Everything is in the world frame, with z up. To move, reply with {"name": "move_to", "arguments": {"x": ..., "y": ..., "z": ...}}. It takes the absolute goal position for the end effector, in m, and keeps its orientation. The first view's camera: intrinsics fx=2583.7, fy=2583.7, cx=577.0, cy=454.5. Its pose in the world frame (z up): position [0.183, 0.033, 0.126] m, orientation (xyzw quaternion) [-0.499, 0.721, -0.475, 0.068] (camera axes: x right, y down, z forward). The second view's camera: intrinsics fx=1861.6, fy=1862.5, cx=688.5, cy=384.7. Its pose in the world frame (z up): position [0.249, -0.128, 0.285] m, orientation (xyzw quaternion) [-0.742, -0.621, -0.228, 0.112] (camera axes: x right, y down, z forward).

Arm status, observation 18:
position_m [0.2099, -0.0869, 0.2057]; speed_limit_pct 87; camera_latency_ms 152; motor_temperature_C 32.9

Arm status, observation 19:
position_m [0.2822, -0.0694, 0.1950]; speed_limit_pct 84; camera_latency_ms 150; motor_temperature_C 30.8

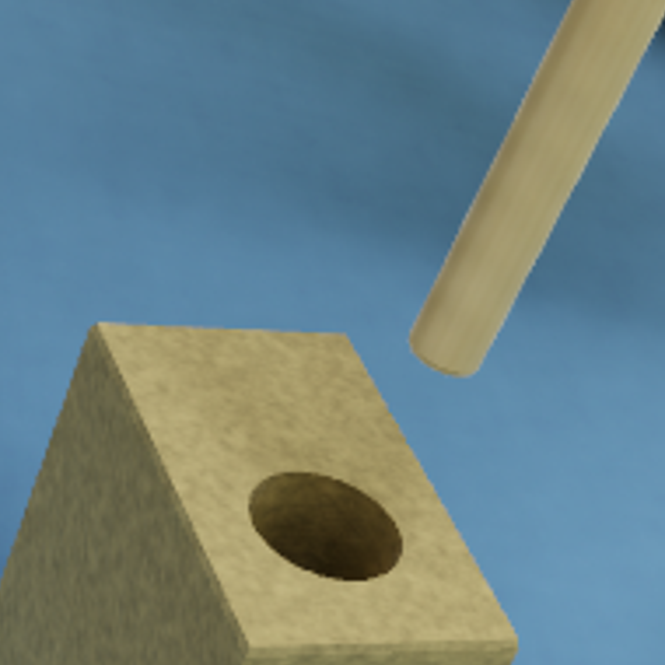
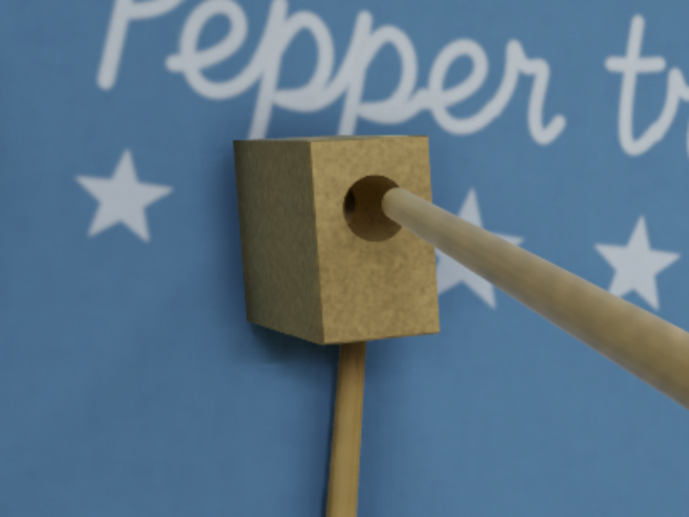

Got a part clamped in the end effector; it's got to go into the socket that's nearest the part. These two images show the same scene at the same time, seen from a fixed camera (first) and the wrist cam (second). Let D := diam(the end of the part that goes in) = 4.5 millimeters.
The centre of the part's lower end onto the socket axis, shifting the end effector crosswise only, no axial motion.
{"name": "move_to", "arguments": {"x": 0.2836, "y": -0.0679, "z": 0.1950}}
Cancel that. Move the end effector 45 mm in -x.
{"name": "move_to", "arguments": {"x": 0.2372, "y": -0.0694, "z": 0.1950}}
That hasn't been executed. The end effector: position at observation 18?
[0.2099, -0.0869, 0.2057]
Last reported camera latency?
150 ms
